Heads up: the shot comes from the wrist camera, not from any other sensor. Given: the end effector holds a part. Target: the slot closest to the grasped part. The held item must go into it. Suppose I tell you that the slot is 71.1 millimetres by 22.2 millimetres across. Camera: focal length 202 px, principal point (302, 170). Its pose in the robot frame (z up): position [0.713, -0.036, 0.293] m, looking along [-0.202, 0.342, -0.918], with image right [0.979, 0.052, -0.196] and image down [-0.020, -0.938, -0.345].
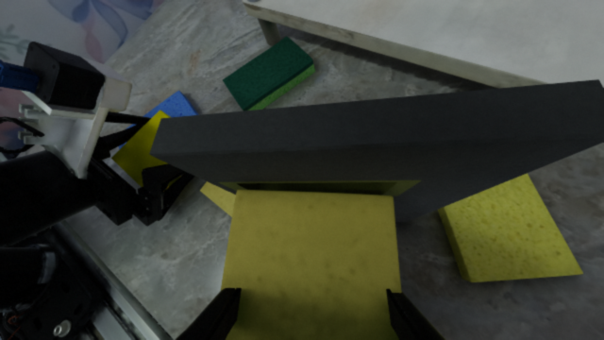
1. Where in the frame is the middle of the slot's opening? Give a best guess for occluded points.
(313, 189)
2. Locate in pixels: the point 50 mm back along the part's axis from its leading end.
(309, 320)
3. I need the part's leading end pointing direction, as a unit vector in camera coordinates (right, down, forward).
[0.05, -0.92, 0.38]
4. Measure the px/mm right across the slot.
2.1
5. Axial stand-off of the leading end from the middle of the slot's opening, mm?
3.3 mm
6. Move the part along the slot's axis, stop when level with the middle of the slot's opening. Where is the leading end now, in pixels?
(313, 190)
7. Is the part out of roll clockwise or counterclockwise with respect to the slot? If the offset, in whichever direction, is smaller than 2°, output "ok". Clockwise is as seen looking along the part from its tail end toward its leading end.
clockwise
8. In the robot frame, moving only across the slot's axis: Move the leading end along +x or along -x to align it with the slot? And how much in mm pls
+x, 0.5 mm
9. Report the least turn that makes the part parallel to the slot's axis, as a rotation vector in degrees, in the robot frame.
[2, 0, -1]
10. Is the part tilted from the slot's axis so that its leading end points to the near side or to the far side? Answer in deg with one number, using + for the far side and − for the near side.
3
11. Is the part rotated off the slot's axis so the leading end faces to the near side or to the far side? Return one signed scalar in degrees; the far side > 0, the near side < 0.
3
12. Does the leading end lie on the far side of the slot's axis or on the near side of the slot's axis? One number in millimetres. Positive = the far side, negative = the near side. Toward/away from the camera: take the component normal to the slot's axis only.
2.7
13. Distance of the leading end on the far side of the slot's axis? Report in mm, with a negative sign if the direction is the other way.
2.7
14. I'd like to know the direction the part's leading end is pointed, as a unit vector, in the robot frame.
[-0.01, 1.00, -0.04]
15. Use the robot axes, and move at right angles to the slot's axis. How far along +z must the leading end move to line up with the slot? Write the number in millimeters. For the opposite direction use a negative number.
2.6
